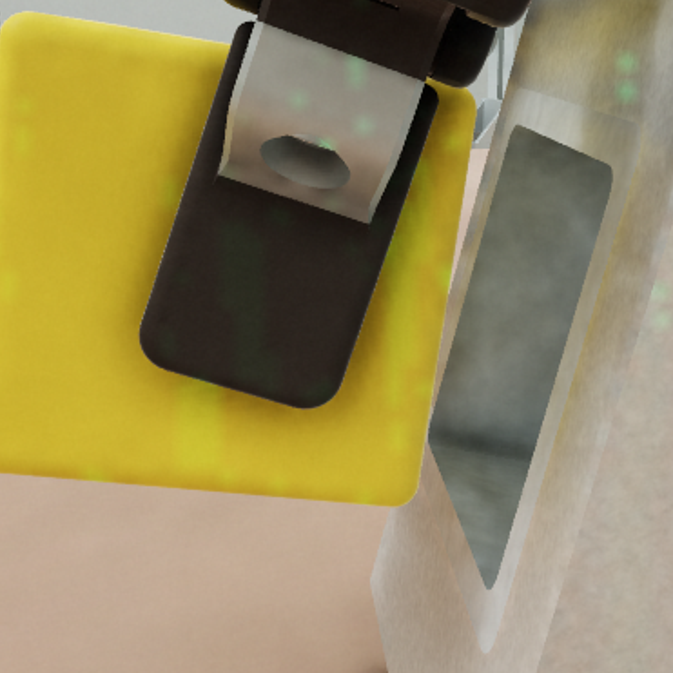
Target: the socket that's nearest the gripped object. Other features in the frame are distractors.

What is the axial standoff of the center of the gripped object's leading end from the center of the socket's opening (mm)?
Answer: 11

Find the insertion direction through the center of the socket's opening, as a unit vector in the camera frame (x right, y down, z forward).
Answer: [0.93, 0.22, 0.30]

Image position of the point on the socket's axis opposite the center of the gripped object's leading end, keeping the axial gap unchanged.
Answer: (428, 311)

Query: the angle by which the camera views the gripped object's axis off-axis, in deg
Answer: 84

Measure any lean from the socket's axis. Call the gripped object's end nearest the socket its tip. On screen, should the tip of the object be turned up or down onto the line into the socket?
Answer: down

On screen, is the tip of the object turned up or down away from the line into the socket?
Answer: up

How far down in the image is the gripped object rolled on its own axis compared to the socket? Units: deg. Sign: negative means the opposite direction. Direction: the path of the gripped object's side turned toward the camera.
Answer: -2

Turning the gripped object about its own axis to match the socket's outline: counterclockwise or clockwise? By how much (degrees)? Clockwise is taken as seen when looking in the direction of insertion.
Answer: 2° clockwise

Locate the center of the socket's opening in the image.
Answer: (503, 328)

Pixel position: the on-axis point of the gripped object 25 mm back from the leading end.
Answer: (243, 243)

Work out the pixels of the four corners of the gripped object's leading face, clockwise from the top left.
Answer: (444, 82), (482, 91), (417, 513), (397, 391)

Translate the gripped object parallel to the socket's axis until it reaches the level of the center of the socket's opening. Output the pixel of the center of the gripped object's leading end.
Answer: (505, 285)

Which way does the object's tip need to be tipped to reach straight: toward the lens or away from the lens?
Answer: Away from the lens, by 6°.

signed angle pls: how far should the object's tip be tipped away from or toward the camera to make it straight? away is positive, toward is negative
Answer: +6°

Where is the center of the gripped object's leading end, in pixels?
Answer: (432, 268)

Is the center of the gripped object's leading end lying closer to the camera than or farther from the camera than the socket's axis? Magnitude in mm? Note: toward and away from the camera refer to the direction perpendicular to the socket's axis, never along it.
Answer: 4 mm farther

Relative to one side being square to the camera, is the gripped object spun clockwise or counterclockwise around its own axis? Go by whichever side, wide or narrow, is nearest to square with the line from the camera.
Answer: Clockwise
